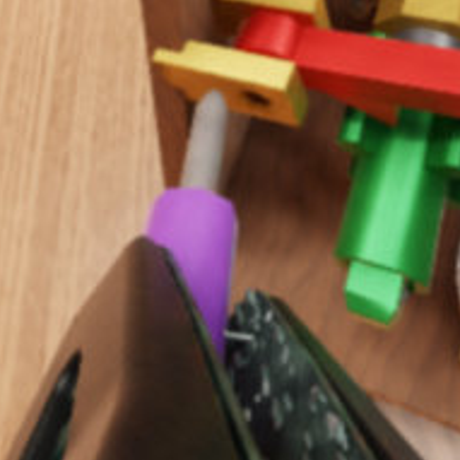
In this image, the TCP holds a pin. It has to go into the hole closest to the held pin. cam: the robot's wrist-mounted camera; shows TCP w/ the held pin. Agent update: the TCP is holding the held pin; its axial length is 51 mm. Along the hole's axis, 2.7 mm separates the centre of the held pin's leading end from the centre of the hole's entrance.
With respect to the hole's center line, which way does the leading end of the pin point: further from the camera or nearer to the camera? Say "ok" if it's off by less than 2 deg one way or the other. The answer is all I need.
Further
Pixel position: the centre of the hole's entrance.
x=254, y=100
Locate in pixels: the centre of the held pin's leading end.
x=215, y=94
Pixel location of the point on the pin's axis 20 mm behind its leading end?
x=198, y=186
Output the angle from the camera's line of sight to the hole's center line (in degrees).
70
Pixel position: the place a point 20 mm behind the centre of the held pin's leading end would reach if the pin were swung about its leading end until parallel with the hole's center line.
x=171, y=199
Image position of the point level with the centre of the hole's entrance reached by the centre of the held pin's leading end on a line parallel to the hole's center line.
x=220, y=81
